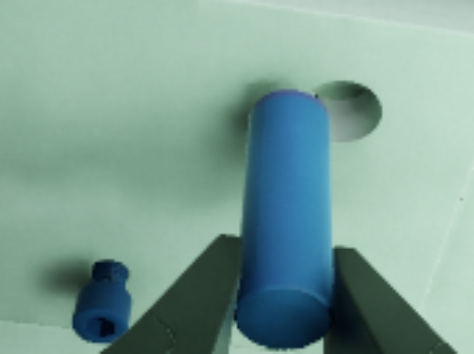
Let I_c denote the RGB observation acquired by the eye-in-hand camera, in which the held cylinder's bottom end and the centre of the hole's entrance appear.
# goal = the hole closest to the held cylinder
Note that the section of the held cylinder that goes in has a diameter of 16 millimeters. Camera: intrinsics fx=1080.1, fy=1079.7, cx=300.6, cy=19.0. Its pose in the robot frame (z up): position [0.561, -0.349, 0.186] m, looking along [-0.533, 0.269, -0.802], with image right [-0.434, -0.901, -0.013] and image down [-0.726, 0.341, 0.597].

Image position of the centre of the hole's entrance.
(340, 113)
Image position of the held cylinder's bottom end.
(289, 119)
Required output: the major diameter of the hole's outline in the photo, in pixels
82 px
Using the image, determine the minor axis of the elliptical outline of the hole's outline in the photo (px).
61 px
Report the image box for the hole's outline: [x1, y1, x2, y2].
[299, 81, 381, 143]
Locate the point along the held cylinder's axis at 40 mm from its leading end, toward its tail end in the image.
(285, 276)
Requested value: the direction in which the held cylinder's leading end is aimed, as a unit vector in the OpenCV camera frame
[0.01, -0.58, 0.82]
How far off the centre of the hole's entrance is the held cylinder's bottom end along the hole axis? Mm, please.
7.4 mm
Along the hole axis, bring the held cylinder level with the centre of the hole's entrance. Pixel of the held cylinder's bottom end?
(290, 95)
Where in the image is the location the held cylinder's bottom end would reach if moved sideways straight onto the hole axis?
(341, 137)
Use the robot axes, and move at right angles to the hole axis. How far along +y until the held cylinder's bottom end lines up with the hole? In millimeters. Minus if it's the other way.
-7.2
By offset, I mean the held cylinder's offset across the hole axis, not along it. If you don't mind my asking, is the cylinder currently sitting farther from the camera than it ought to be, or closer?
closer
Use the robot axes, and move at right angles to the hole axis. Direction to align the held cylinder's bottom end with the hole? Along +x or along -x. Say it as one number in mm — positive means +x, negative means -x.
-8.7
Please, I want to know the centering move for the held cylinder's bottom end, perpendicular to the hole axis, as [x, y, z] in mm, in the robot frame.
[-8.7, -7.2, 0.0]
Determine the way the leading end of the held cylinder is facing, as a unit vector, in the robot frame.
[-0.02, 0.01, -1.00]
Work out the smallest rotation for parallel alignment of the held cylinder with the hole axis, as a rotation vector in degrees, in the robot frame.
[-1, -1, 0]
